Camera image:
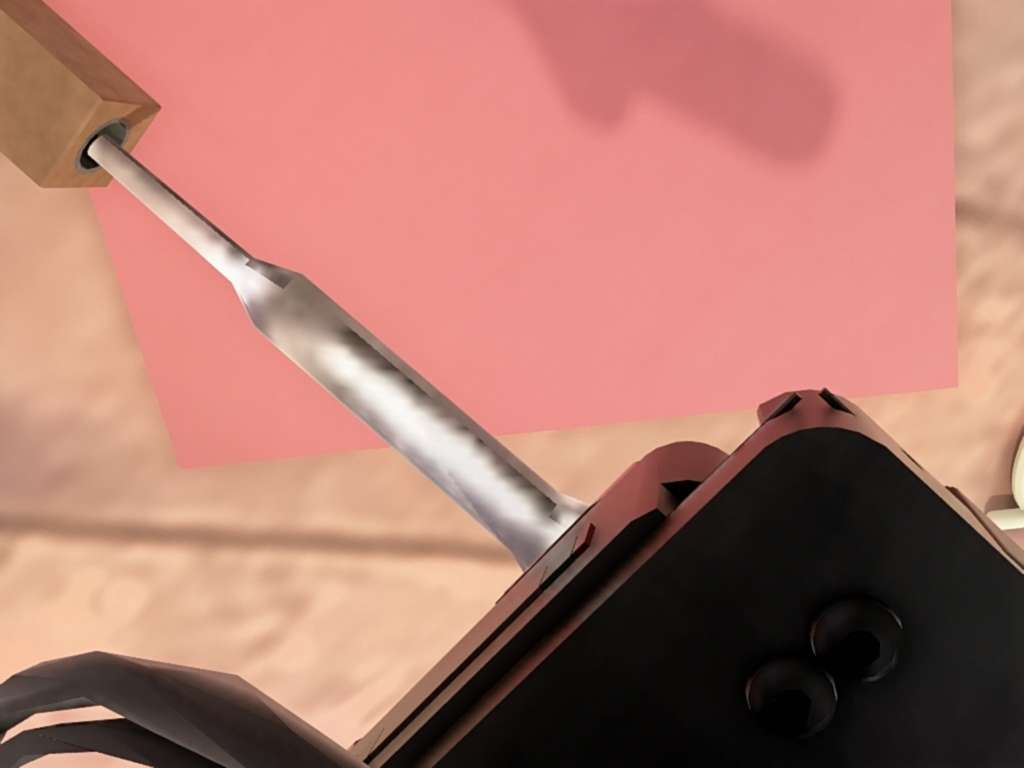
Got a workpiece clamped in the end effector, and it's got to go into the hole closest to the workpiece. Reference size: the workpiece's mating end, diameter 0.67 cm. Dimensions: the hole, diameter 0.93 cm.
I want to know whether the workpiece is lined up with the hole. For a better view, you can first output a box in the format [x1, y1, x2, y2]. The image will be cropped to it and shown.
[0, 40, 260, 300]
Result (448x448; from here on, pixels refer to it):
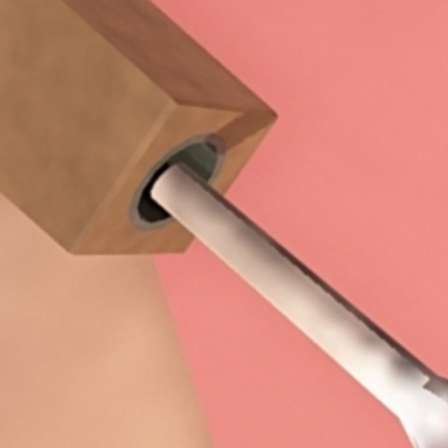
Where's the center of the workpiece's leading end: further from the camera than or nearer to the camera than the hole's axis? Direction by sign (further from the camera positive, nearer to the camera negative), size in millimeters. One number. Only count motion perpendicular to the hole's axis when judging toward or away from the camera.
-2.6
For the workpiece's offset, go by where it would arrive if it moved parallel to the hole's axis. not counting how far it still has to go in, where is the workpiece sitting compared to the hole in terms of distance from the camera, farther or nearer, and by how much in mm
nearer, 2.6 mm
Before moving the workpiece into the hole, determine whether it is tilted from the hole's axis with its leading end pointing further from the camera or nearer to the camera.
Nearer
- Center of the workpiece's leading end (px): [168, 180]
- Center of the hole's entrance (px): [178, 182]
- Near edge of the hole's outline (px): [160, 166]
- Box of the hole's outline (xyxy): [137, 141, 217, 223]
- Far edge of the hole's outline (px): [195, 197]
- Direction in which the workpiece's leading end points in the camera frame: [-0.75, -0.66, -0.11]
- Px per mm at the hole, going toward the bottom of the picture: 11.4
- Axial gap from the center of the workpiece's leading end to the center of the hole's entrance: 0.4 mm
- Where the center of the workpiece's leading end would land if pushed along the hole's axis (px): [164, 177]
